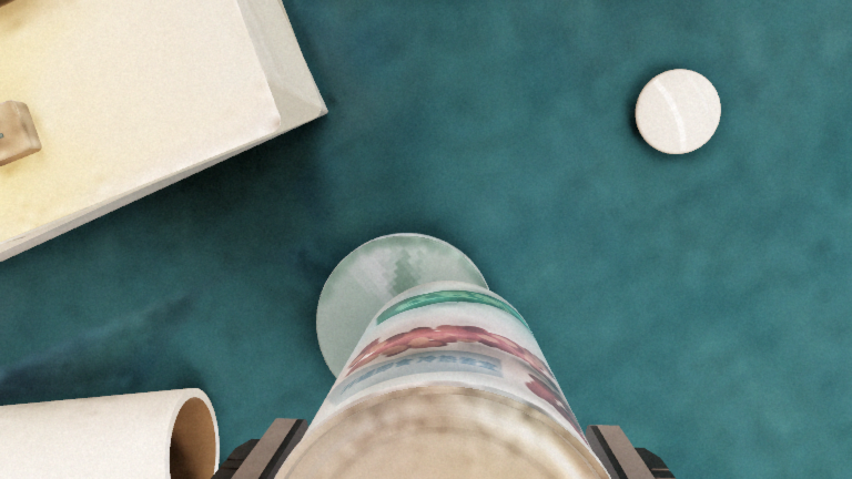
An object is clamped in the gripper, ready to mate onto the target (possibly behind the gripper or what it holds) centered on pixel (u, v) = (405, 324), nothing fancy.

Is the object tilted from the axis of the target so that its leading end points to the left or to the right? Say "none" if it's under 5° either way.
none
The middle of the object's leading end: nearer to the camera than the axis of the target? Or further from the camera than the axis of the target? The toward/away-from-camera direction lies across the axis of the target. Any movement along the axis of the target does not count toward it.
Further
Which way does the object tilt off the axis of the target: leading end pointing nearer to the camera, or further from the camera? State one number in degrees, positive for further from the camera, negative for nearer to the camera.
+1
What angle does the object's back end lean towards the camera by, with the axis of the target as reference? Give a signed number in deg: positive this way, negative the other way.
+1
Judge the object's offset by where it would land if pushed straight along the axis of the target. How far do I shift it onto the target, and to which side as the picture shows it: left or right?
17.3 mm to the left
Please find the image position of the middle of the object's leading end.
(448, 372)
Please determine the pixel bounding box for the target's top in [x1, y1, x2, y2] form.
[315, 234, 496, 412]
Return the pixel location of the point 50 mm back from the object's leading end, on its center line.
(447, 426)
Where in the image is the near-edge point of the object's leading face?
(460, 281)
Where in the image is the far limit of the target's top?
(394, 412)
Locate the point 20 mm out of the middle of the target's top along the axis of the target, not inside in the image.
(401, 338)
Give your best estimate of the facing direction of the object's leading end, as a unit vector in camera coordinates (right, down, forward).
[0.04, -0.09, 1.00]
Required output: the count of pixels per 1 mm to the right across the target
2.7
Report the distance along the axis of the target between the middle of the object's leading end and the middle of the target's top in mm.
Unclear when looking along the axis: about 6 to 30 mm. A side view would settle it.
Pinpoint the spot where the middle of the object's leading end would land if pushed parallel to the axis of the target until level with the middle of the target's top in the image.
(448, 362)
